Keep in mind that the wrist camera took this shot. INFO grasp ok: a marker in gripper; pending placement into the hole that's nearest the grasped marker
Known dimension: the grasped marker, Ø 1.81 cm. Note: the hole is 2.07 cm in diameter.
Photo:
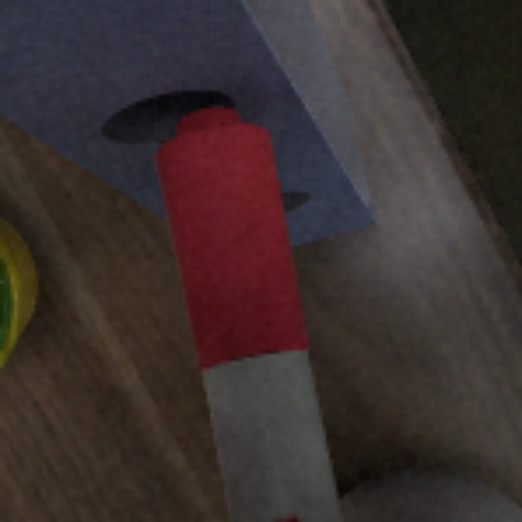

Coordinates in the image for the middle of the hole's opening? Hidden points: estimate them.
[167, 118]

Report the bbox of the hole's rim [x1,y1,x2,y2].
[101, 90, 233, 144]

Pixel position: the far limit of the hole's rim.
[173, 139]

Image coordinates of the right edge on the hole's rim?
[233, 103]

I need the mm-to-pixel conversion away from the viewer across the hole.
2.2

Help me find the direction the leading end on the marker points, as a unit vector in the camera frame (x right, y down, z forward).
[-0.18, -0.96, 0.20]

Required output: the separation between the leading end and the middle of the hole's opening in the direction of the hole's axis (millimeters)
1 mm

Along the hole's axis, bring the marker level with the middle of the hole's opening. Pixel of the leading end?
[204, 108]

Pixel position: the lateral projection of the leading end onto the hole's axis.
[169, 127]

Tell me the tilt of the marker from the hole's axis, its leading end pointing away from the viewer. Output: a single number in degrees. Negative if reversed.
1

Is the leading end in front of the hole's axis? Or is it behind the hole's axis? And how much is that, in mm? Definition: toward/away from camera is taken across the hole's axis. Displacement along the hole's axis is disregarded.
In front, 1 mm

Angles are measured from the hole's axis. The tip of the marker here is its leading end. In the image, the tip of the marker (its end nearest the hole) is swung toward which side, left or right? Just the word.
right

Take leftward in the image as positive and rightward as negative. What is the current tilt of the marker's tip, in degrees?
-2°

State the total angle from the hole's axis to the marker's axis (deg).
2°
